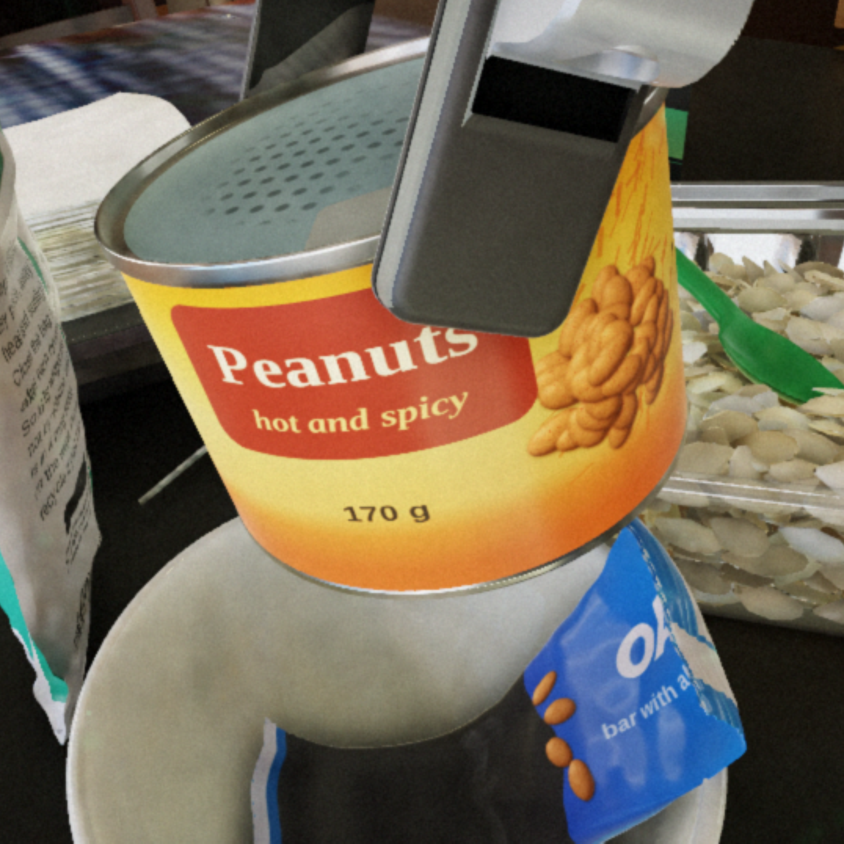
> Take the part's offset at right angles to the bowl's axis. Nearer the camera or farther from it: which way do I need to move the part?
Nearer the camera.
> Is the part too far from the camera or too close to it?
Too far from the camera, by 30 mm.
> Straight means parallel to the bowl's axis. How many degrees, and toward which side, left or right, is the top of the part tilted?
10 degrees, left
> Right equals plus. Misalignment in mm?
16 mm
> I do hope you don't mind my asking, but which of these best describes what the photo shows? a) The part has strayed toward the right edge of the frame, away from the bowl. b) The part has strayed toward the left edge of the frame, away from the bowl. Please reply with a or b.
a
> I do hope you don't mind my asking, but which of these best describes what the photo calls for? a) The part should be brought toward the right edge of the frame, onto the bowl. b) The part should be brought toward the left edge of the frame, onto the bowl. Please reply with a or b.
b
